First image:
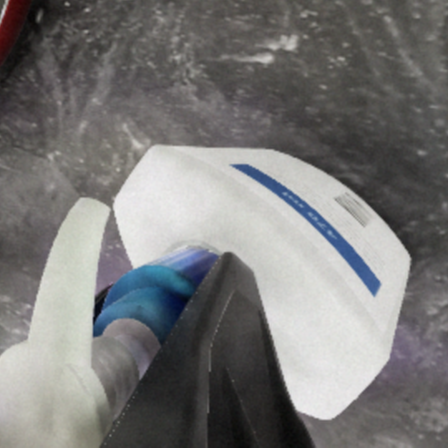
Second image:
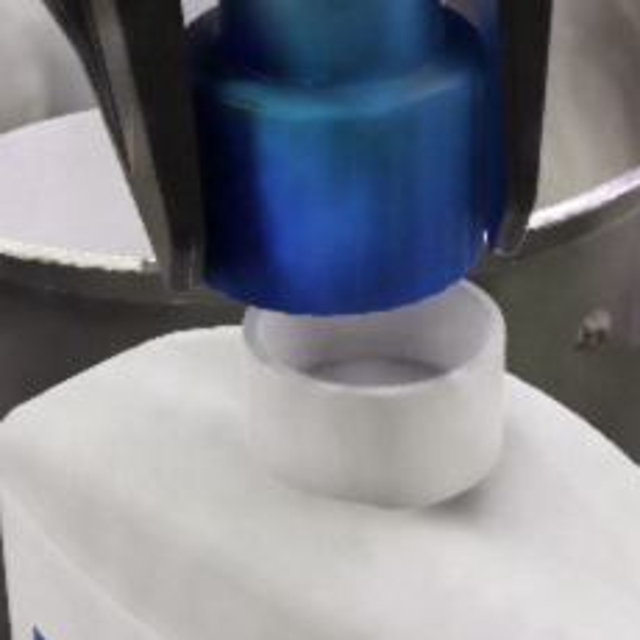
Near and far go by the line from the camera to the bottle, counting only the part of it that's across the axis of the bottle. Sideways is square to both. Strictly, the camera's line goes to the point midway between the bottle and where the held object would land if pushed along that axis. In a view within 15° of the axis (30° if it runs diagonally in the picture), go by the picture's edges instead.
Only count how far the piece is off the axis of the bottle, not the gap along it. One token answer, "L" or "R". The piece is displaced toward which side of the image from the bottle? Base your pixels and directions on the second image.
L

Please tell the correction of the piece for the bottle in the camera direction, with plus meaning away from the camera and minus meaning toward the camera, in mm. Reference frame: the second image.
-3 mm

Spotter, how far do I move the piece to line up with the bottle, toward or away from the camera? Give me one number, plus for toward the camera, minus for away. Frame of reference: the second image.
+3 mm
